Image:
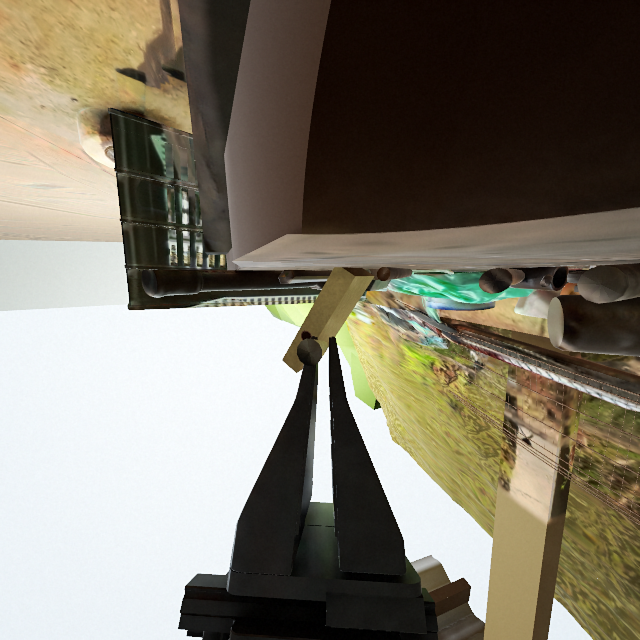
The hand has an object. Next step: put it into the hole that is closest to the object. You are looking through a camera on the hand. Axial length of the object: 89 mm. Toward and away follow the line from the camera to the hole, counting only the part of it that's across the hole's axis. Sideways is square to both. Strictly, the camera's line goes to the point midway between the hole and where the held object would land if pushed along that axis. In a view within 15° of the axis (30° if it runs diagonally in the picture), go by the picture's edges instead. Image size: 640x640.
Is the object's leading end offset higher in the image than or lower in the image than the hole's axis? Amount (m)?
0.009 m lower
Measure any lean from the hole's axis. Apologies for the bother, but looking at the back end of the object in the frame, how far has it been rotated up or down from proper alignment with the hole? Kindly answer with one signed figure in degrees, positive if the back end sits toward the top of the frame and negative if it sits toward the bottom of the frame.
+2°
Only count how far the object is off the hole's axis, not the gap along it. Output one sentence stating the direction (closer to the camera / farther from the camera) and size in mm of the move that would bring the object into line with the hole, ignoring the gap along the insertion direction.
Move it 10 mm farther from the camera.
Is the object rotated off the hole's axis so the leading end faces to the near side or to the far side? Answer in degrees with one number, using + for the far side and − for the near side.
28
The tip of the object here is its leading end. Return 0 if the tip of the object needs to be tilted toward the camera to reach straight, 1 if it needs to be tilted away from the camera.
0
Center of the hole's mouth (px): (306, 336)
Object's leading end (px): (322, 345)
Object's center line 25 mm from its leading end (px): (320, 346)
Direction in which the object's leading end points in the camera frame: [0.04, 0.09, 1.00]
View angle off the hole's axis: 32°
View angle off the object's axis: 2°
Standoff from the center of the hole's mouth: 0.004 m
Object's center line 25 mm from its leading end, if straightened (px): (299, 358)
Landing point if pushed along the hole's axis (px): (325, 343)
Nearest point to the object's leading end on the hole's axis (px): (302, 338)
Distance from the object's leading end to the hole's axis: 0.013 m
